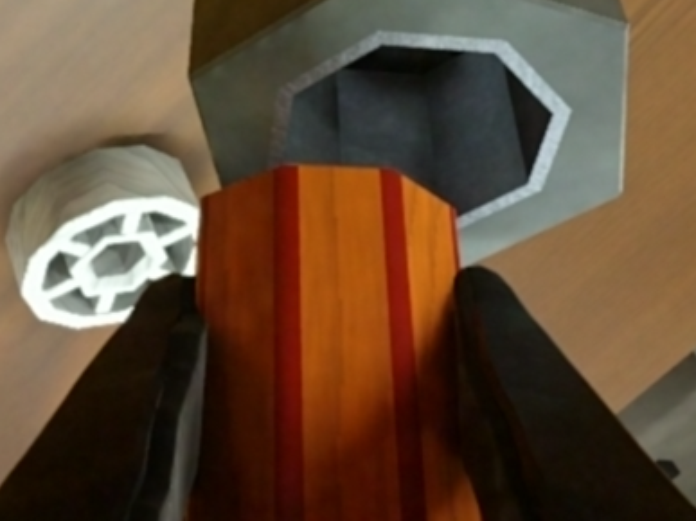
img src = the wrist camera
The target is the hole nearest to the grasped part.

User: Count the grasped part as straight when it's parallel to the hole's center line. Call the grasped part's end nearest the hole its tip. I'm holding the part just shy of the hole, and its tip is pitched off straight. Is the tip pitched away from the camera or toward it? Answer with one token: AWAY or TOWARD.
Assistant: TOWARD

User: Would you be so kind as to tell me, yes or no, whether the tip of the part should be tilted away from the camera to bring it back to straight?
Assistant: Yes

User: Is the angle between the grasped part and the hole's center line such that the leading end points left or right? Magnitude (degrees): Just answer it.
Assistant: Right, 1°

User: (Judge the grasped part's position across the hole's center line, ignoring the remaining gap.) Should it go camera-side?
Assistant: Yes.

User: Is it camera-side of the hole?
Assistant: No.
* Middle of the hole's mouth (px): (414, 141)
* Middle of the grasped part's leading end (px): (321, 224)
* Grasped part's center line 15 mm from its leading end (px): (326, 401)
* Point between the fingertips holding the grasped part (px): (325, 340)
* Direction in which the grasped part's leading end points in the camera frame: [0.00, -0.80, 0.59]
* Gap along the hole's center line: 7.4 mm
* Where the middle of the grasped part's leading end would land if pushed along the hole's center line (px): (319, 158)
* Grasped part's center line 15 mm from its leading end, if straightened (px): (327, 382)
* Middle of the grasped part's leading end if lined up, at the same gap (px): (422, 206)
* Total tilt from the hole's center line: 13°
